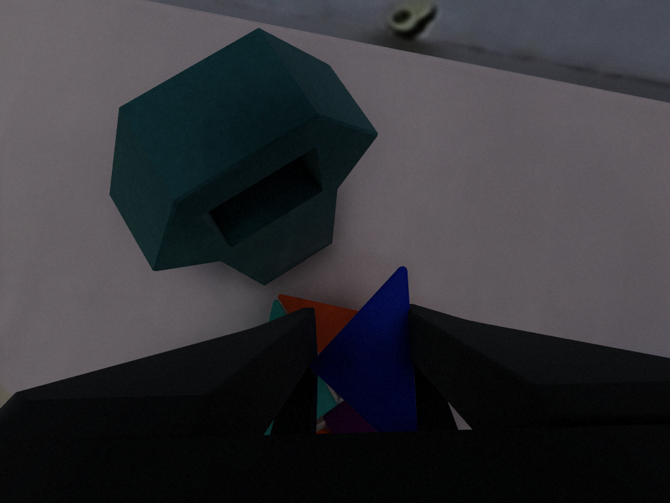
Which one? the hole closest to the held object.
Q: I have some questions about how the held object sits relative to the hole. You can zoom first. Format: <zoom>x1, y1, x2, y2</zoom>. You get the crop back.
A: <zoom>80, 60, 450, 430</zoom>
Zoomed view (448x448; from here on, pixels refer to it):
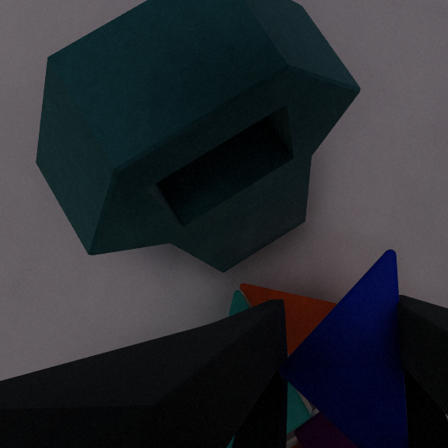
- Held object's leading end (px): (334, 316)
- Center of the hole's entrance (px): (229, 171)
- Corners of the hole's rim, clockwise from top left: (145, 189), (286, 103), (294, 158), (182, 226)
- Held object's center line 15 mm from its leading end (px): (396, 373)
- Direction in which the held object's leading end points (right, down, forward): [-0.73, -0.66, 0.19]
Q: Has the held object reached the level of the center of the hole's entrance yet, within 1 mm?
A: No
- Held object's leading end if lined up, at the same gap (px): (325, 322)
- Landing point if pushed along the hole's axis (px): (235, 163)
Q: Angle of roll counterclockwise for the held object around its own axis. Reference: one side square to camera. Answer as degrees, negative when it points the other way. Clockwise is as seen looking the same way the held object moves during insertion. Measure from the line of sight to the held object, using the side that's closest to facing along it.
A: -4.4
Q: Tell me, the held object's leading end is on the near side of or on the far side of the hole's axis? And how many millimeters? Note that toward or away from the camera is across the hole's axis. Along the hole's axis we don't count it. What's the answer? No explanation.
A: Near side, 2 mm
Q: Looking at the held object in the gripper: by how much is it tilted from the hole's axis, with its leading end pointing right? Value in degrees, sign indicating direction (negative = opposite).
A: -14.5
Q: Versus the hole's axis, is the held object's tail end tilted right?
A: Yes
